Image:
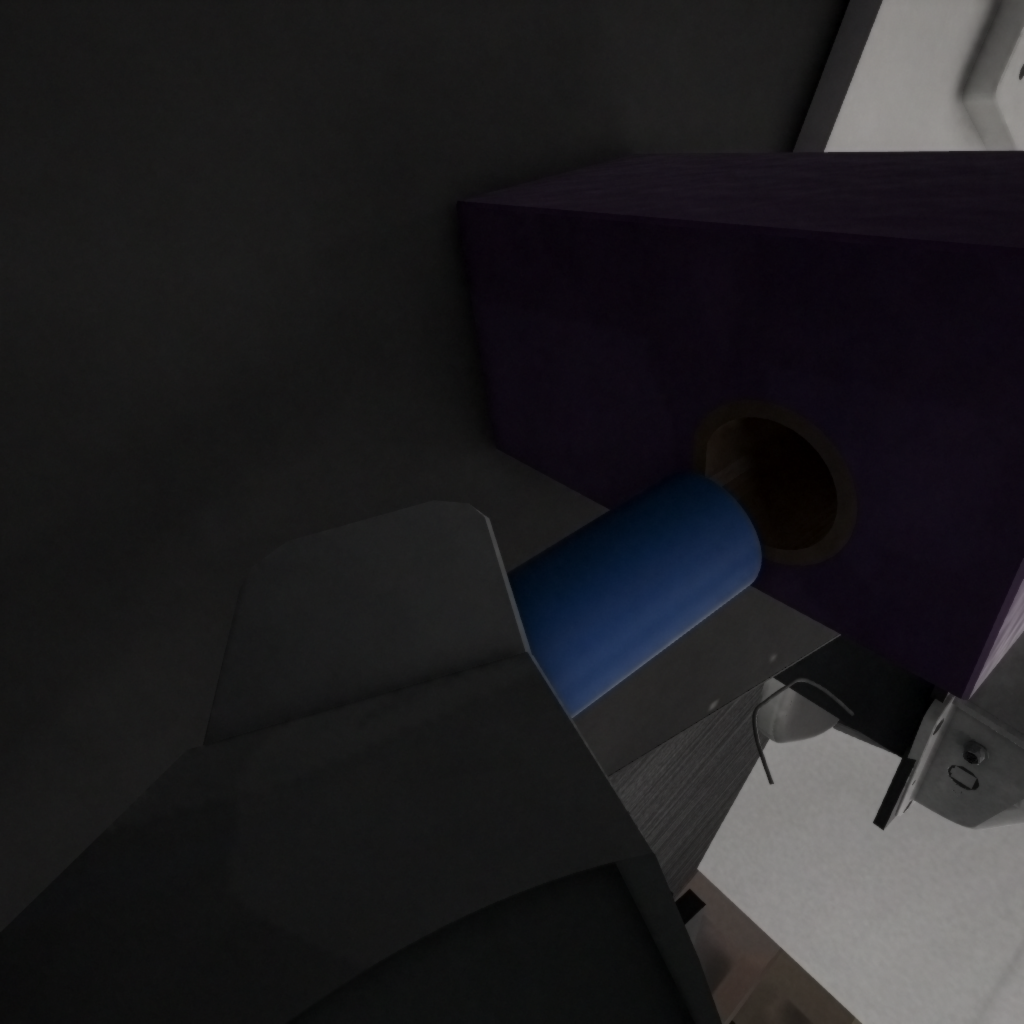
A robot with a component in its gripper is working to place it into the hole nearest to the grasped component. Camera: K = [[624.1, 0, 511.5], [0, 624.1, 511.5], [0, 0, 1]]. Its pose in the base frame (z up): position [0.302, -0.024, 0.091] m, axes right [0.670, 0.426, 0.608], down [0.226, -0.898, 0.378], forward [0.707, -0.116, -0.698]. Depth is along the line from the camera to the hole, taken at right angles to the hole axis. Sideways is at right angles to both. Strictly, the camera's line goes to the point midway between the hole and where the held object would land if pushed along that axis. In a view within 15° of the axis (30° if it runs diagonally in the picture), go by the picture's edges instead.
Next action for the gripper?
Swing the component's back end 5.0° nearer to the camera, pivoting on its leading end. Shift the component 2.6 mm nearer to the camera. Then slide it straight in.
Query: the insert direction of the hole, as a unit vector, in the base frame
[0.74, 0.67, 0.00]
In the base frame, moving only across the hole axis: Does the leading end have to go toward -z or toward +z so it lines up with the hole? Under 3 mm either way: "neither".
neither
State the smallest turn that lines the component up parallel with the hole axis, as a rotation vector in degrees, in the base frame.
[-2, 3, -4]
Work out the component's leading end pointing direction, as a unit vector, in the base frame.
[0.70, 0.72, 0.06]
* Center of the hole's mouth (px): [764, 484]
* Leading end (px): [709, 527]
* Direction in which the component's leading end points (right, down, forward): [0.81, -0.46, 0.36]
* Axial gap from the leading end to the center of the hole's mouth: 8.1 mm
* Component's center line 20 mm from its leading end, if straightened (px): [579, 617]
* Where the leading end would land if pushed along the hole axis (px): [752, 496]
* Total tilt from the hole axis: 5.0°
